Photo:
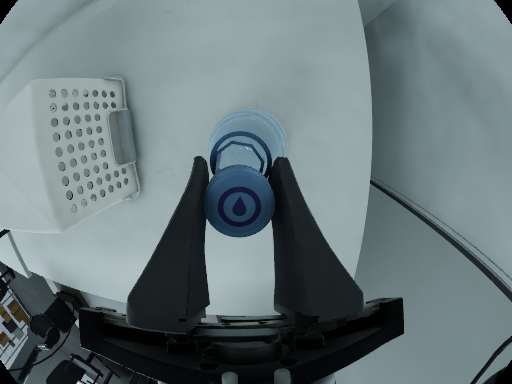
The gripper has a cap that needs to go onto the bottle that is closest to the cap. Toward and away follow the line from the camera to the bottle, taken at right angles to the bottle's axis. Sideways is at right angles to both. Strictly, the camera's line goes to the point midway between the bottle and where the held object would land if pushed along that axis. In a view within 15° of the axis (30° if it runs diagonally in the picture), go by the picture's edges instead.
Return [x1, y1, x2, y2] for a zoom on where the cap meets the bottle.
[150, 150, 300, 300]
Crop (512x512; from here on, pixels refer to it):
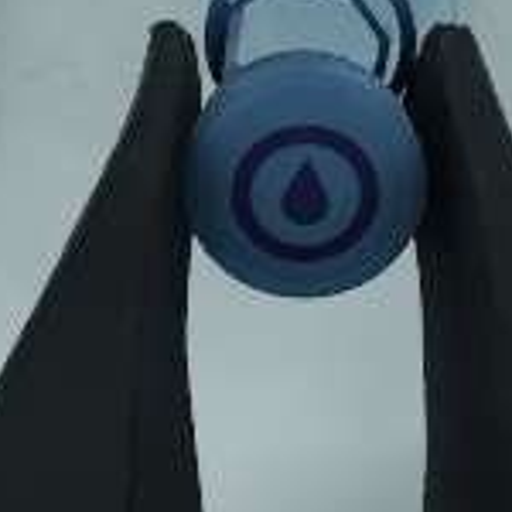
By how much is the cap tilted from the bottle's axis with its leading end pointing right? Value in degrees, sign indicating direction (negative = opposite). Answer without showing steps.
-6.8
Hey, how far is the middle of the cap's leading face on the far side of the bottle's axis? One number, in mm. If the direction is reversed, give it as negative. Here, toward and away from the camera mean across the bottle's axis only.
13
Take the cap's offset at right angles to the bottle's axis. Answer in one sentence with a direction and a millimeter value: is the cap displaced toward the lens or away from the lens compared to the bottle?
It is displaced 13 mm away from the lens.
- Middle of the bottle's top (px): (299, 58)
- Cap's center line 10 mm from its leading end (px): (304, 186)
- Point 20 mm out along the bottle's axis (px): (277, 96)
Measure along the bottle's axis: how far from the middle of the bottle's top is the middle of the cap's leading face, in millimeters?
Hard to tell when looking along the axis: about 0 to 8 mm. A side view would help.
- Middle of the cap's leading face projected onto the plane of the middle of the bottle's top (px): (305, 152)
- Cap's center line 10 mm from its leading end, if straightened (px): (294, 187)
